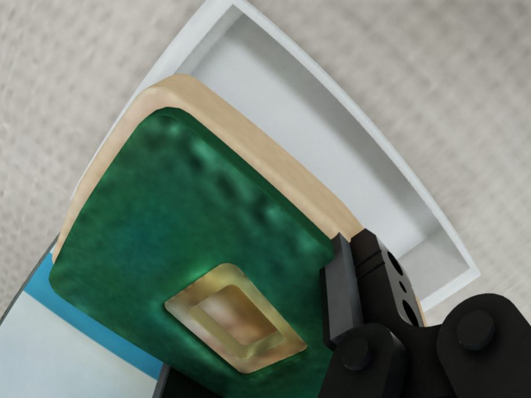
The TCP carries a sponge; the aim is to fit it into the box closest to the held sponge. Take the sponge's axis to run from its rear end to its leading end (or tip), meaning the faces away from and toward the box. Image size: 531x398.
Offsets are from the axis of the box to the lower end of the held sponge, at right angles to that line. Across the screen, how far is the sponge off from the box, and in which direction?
8.4 mm to the left
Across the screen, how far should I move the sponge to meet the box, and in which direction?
8.4 mm to the right
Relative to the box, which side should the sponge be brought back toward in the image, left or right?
Right
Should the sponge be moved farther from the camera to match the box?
No
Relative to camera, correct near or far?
Near
